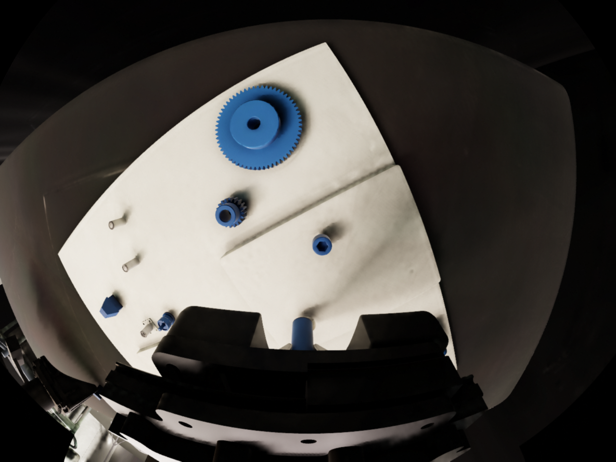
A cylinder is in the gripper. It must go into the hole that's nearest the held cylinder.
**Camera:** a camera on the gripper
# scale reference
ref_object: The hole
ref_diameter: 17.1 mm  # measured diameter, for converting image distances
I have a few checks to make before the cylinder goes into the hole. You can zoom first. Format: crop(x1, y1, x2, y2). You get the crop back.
crop(240, 280, 340, 380)
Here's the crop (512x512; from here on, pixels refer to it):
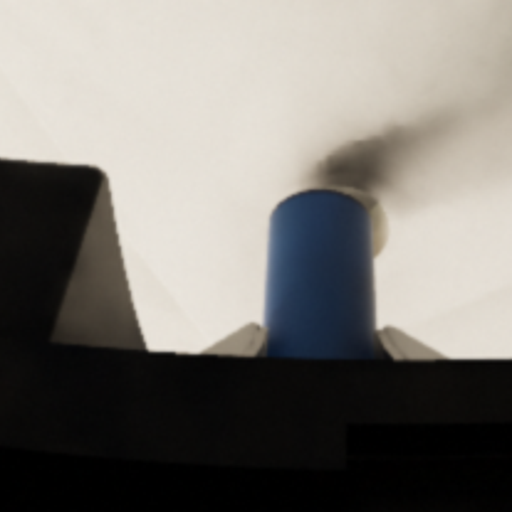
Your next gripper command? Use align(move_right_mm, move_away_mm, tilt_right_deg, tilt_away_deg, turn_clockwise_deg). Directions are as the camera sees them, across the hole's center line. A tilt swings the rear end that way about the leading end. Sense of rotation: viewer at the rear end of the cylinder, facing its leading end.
align(2.4, 6.4, 0, -7, 0)
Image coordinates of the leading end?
[320, 224]
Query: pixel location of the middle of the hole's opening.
[336, 230]
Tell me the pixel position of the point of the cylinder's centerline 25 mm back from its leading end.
[319, 345]
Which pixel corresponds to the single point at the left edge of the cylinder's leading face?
[268, 224]
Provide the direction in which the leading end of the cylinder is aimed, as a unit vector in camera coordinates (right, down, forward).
[-0.01, -0.35, 0.94]
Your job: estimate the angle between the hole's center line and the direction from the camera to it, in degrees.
36.7 degrees
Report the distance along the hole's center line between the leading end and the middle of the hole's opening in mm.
7.2 mm
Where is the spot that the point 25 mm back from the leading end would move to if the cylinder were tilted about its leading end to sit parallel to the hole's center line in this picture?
[320, 330]
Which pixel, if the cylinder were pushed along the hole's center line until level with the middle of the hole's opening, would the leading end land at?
[320, 198]
